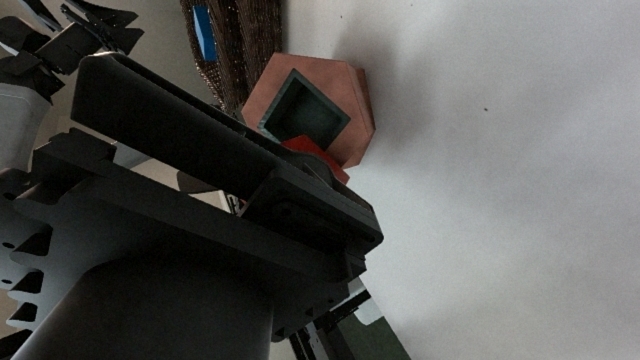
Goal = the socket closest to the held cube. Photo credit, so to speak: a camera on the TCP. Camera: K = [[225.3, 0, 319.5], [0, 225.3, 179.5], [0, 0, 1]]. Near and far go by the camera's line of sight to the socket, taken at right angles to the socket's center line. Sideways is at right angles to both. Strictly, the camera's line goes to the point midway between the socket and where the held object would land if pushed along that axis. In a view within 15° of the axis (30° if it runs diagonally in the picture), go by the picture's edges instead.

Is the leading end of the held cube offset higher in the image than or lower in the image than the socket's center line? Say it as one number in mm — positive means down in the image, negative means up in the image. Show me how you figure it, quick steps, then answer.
Leading end at (309, 176), socket at (300, 123)
Gap along the axis ≈ 9.9 mm
Pushed straight in, it lands at (313, 172)
Its miss has a component of 49.5 px down in the image
Scale that way ≈ 1.18 px/mm
Offset = 49.5 / 1.18 = 41.9 mm
=> +41.9
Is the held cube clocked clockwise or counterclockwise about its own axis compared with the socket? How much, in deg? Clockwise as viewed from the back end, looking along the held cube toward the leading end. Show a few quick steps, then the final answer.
Across its leading end, its midline runs from (287, 155) to (331, 196)
Matched to the socket, that would run from (287, 156) to (331, 196)
So it's rolled about 1° clockwise
=> 1 degree clockwise
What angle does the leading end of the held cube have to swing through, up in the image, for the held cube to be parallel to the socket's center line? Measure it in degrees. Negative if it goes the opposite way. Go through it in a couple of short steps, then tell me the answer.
Leading end at (309, 176)
10 mm back along its center line: (305, 179)
If it were straight, that would be at (305, 179)
The difference has a component of 0.0 px up in the image
At about 1.24 px/mm, that's 0.0 / 1.24 = 0.0 mm
Its back end leans asin(0.0 / 10) = 0° that way
=> 0
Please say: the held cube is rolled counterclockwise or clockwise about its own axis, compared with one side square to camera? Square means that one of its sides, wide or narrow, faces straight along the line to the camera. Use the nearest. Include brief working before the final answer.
Across its leading end, its midline runs from (287, 155) to (331, 196)
Square to the camera, that would run from (289, 153) to (328, 198)
So it's rolled about 6° counterclockwise
=> Counterclockwise
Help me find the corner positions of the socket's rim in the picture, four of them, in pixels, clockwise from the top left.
(294, 76), (343, 119), (306, 165), (262, 126)
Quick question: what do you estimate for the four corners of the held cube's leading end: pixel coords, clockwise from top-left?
(304, 133), (351, 177), (313, 214), (271, 175)
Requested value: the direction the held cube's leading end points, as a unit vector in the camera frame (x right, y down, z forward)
[0.30, -0.31, 0.90]
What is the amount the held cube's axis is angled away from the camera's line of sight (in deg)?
27
